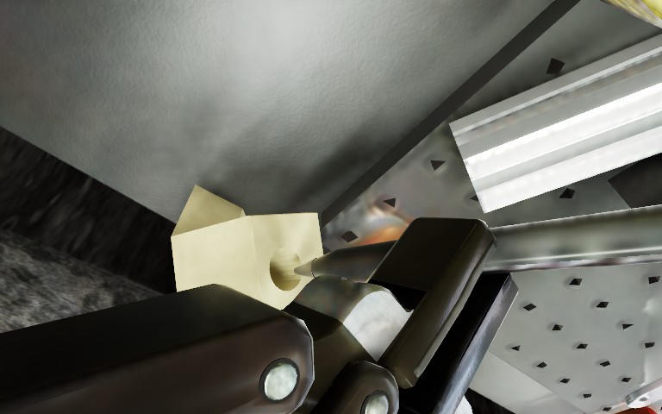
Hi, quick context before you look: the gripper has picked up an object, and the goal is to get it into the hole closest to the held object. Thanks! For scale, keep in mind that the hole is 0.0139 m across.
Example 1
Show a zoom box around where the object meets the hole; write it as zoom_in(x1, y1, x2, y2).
zoom_in(240, 180, 410, 350)
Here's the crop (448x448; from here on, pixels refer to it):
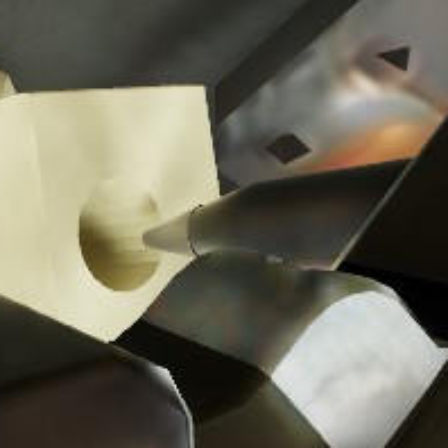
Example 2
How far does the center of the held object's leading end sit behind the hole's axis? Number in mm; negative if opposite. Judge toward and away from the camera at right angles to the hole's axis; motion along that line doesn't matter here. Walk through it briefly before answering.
Leading end at (148, 238), hole at (122, 234)
Gap along the axis ≈ 2.2 mm
Pushed straight in, it lands at (136, 239)
Its miss has a component of 13.0 px away from the viewer
Scale that way ≈ 6.11 px/mm
Offset = 13.0 / 6.11 = 2.1 mm
Answer: +2.1
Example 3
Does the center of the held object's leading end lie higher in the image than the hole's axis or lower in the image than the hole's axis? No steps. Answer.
lower
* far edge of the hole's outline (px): (163, 229)
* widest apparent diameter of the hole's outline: 115 px
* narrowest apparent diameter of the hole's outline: 86 px
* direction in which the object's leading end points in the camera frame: [-0.73, 0.17, 0.66]
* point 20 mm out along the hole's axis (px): (242, 219)
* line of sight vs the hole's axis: 41°
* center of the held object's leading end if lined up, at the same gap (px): (134, 232)
